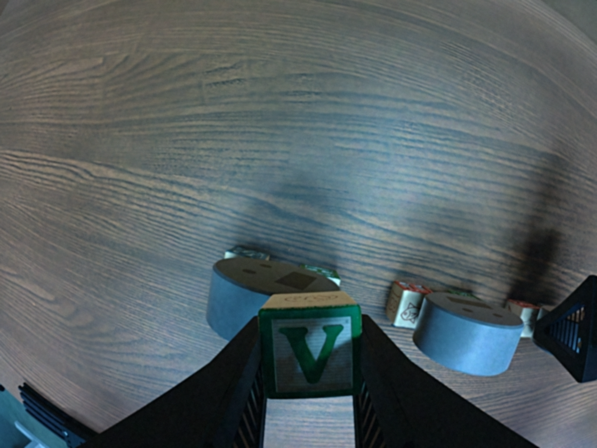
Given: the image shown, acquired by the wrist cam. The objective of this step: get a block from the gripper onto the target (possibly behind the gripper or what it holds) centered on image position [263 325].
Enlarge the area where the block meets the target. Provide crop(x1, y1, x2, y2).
crop(210, 188, 470, 448)
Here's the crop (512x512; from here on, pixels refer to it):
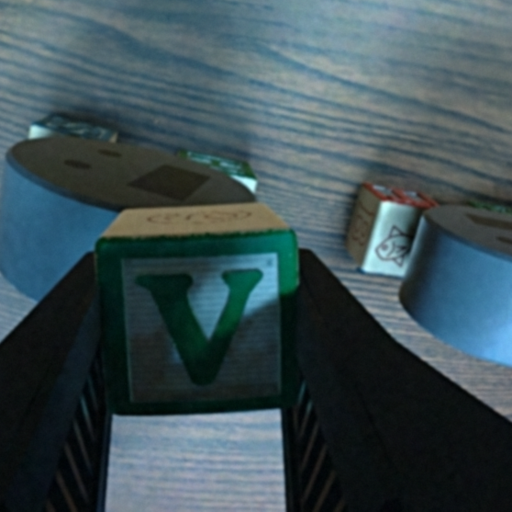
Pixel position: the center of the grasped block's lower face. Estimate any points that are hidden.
(197, 278)
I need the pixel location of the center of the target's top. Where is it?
(105, 270)
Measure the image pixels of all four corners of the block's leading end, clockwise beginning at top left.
(118, 208), (269, 201), (272, 341), (127, 348)
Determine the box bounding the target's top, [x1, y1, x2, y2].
[60, 199, 154, 334]
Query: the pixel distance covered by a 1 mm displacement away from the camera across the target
3.8
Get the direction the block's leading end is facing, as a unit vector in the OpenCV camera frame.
[0.03, 0.11, 0.99]
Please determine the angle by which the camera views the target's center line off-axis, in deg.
25 degrees
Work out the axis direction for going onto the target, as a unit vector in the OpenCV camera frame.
[0.03, -0.04, 1.00]
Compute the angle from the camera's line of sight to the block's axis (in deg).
15 degrees
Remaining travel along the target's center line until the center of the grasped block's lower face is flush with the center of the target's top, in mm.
20 mm
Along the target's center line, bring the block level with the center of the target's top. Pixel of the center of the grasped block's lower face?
(196, 244)
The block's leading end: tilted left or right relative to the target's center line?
right
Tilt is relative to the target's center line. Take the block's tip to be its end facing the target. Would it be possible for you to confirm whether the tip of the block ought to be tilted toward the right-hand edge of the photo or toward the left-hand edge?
It ought to be tilted toward the left-hand edge.
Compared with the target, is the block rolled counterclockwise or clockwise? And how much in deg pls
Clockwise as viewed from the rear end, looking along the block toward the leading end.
counterclockwise, 15 degrees
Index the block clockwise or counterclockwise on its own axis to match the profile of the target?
clockwise
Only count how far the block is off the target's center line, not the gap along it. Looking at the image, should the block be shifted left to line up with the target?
Yes
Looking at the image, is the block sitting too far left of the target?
No
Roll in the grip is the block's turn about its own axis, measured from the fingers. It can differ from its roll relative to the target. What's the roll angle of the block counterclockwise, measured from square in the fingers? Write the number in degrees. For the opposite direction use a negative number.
2
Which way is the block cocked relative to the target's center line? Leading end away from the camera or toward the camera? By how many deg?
away, 9 degrees
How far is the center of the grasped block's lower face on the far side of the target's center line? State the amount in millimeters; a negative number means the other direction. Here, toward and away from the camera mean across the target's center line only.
-11
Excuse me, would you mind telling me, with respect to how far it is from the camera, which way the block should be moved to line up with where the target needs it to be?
Farther from the camera
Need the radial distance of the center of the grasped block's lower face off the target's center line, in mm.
23 mm
